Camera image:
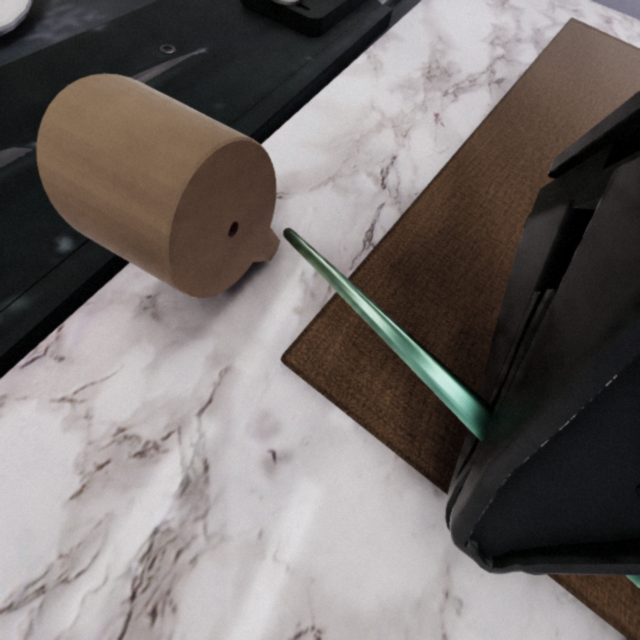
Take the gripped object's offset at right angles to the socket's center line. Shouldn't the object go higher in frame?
No
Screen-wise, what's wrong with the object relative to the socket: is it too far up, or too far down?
It's too far up on the screen.
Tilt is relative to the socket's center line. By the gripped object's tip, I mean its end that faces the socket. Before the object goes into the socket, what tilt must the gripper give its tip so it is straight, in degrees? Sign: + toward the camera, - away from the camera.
+6°
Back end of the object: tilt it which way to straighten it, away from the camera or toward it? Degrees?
Away from the camera, 6°
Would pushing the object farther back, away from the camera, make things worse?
No
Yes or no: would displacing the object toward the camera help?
No
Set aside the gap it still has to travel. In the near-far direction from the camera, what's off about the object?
It's too near the camera.
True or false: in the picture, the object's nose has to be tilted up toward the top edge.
False
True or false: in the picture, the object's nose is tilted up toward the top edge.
True
